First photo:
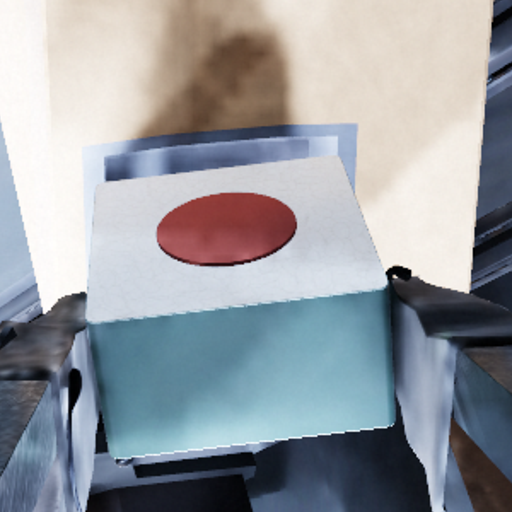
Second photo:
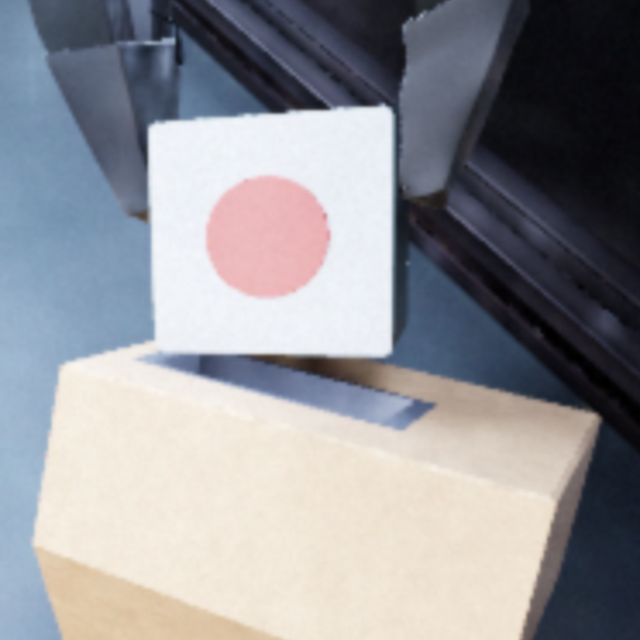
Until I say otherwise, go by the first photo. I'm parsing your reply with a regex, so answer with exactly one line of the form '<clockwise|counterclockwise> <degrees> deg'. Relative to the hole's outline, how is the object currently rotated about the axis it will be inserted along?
counterclockwise 7 deg
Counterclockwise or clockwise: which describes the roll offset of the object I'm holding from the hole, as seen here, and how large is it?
Counterclockwise, 7°.
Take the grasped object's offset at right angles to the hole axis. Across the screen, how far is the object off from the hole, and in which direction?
1 mm to the left
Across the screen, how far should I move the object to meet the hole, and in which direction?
1 mm to the right
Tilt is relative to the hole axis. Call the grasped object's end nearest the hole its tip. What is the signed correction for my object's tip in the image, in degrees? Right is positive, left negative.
-11°
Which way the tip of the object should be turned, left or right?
It should be turned to the left.
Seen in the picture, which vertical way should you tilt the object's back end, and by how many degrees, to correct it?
Up, 5°
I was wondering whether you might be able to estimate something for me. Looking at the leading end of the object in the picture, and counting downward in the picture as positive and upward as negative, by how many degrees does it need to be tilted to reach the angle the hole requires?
+5°
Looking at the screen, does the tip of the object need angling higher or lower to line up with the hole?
Lower
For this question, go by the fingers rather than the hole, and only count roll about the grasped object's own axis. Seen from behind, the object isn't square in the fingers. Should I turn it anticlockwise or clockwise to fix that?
clockwise
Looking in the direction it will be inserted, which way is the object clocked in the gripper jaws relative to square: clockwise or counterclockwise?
Counterclockwise
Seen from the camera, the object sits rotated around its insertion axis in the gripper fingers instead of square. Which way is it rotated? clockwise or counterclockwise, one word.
counterclockwise
